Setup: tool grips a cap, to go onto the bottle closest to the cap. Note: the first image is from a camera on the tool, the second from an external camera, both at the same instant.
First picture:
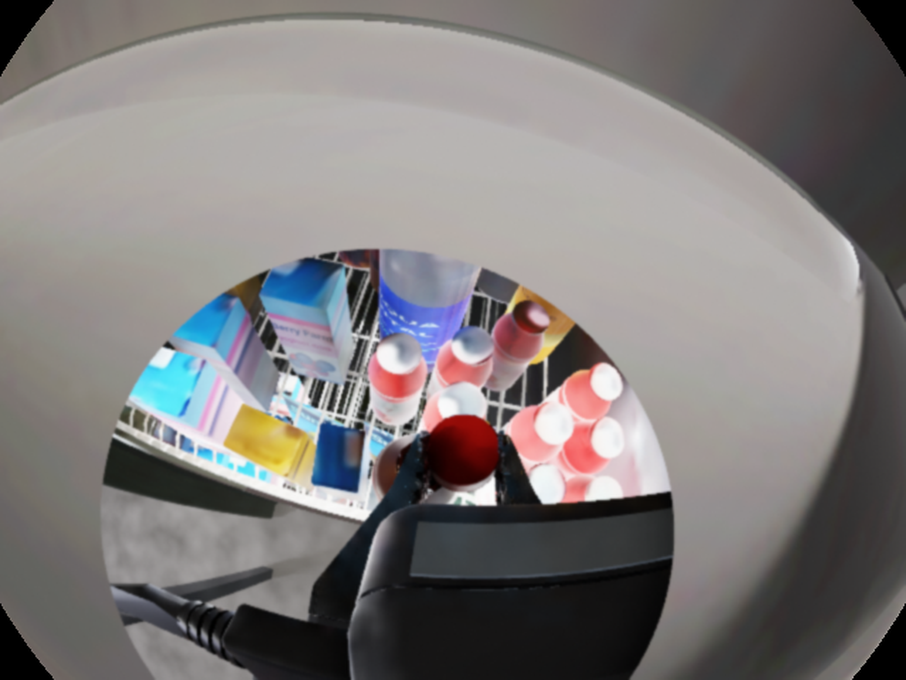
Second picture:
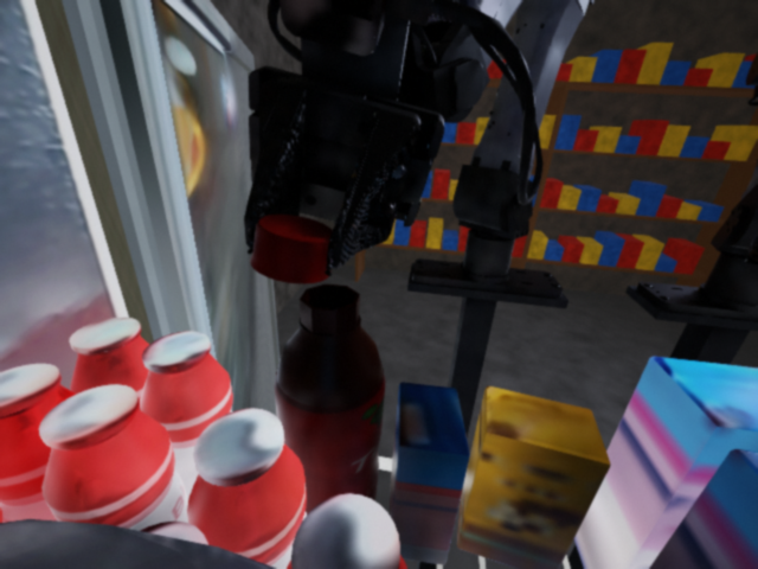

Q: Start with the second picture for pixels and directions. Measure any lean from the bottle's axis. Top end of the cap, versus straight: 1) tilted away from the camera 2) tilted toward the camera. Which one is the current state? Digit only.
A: 2

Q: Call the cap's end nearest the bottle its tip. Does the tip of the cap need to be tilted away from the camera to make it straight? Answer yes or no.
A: no

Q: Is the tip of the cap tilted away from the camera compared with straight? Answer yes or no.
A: yes

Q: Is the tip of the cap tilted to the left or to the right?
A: The tip is tilted to the left.

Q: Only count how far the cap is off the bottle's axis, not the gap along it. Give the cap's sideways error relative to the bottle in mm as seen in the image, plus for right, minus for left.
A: -14.7 mm
